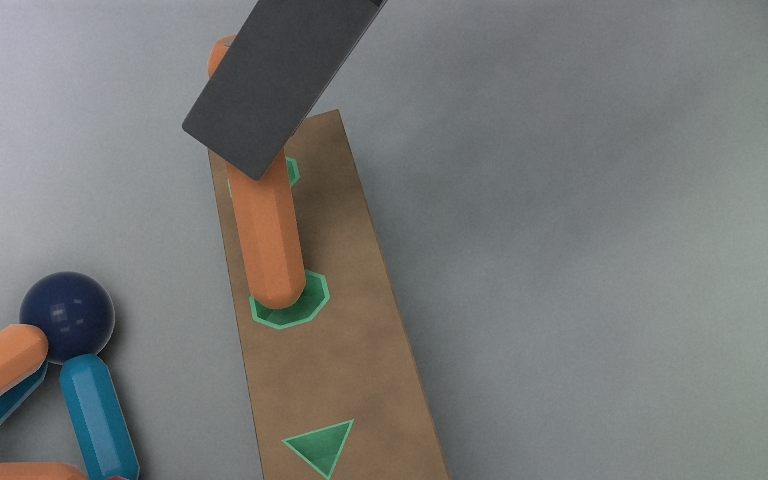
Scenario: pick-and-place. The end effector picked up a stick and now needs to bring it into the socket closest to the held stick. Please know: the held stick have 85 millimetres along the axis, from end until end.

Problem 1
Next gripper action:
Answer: Tilt the stick's back end 8.3° to the left and 11.5° toward the viewer, pivoting on its leading end. Move the stick 2.8 mm to the right. Then guide it straight in.

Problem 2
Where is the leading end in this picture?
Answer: (280, 299)

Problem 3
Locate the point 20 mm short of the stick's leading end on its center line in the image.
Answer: (270, 243)

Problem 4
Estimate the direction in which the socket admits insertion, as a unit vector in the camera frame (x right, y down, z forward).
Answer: [0.19, 0.71, 0.67]

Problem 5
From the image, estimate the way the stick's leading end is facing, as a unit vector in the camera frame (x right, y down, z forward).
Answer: [0.11, 0.86, 0.50]

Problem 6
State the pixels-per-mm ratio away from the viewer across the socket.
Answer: 2.2

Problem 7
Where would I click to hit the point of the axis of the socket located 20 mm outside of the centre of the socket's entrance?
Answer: (272, 251)

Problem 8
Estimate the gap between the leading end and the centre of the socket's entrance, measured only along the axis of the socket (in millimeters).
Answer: 1.6

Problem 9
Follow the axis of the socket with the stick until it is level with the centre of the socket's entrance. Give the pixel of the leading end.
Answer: (281, 303)
